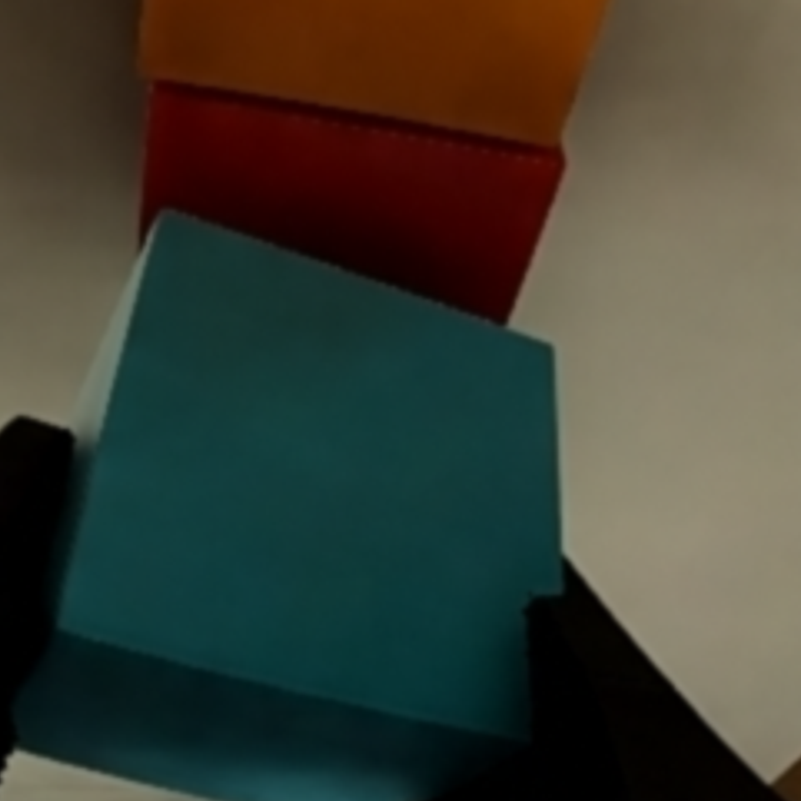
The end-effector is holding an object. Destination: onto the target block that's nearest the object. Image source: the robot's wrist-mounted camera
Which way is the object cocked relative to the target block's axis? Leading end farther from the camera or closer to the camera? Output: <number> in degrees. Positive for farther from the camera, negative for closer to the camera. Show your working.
If it were straight, the object would be seen about 45° from end-on
It's seen about 55° from end-on
Its back end leans 55 - 45 = 10° farther from the camera, so its leading end points closer to the camera
=> -10
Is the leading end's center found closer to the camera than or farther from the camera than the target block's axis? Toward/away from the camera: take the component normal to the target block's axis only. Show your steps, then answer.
Leading end at (289, 386), target block at (326, 289)
Gap along the axis ≈ 5.8 mm
Pushed straight on, it lands at (293, 349)
Its miss has a component of 62.8 px farther from the camera
Scale that way ≈ 7.05 px/mm
Offset = 62.8 / 7.05 = 8.9 mm
=> farther
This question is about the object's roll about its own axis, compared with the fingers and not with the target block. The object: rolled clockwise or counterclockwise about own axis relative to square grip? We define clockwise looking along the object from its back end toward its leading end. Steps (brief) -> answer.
Across its leading end, its midline runs from (105, 327) to (458, 440)
Square in the fingers, that would run from (100, 345) to (471, 425)
So it's rolled about 10° clockwise
=> clockwise
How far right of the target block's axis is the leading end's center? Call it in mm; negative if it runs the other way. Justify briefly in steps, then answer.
Leading end at (289, 386), target block at (326, 289)
Gap along the axis ≈ 5.8 mm
Pushed straight on, it lands at (293, 349)
Its miss has a component of 28.0 px left
Scale that way ≈ 9.42 px/mm
Offset = 28.0 / 9.42 = 3.0 mm
=> -3.0
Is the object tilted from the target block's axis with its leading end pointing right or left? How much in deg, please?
2° right
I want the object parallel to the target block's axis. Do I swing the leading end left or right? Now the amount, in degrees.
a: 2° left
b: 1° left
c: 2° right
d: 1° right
a
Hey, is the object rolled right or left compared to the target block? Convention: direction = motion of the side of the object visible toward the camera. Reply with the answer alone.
right
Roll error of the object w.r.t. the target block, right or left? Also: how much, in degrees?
14° right
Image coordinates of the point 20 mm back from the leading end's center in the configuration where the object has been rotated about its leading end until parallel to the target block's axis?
(273, 539)
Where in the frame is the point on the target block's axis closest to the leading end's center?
(323, 326)
